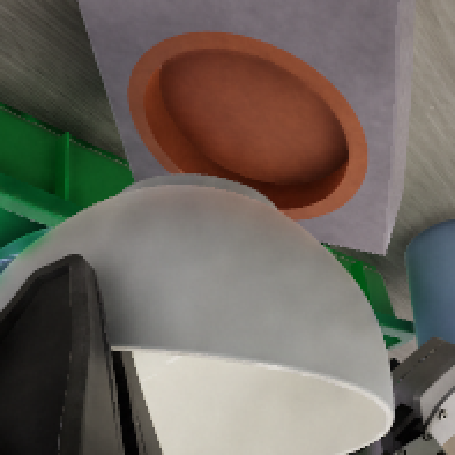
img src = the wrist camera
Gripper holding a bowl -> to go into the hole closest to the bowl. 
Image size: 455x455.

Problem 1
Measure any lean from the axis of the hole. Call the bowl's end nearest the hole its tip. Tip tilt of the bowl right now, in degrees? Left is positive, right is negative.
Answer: +18°

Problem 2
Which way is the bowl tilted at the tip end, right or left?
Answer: Left

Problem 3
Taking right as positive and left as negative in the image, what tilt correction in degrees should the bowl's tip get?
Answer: 18°
